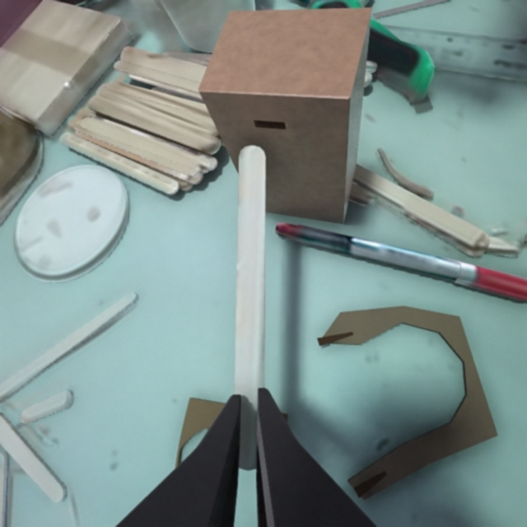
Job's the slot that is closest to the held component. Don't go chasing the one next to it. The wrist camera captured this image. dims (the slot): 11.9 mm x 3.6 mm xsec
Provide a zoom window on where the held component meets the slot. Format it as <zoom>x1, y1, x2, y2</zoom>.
<zoom>170, 100, 340, 270</zoom>
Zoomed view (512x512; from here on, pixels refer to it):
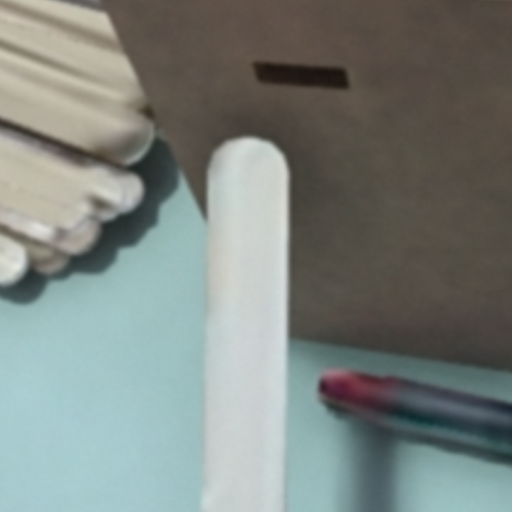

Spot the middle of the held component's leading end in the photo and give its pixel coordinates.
(248, 140)

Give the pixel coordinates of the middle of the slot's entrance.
(300, 75)

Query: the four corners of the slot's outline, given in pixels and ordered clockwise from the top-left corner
(251, 61), (346, 68), (350, 90), (258, 82)

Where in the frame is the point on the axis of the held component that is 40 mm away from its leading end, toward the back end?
(244, 446)

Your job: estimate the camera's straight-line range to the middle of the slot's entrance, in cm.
12.9 cm

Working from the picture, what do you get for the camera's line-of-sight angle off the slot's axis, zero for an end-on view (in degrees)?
52°

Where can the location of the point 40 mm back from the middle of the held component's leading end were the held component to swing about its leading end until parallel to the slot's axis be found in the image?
(155, 426)

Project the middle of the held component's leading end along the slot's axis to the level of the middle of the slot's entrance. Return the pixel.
(259, 106)

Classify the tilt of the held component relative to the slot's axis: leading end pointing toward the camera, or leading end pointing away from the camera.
Toward

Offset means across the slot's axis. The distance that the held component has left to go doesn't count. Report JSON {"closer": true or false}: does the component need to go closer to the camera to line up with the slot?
{"closer": true}

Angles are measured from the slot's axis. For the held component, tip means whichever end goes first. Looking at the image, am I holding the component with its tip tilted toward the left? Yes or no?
Yes

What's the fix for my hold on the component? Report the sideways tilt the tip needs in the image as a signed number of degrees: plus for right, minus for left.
16°

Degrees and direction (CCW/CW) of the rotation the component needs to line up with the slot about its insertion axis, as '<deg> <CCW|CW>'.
14 CCW

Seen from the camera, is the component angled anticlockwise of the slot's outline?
No

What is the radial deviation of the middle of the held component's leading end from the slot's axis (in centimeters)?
0.92 cm
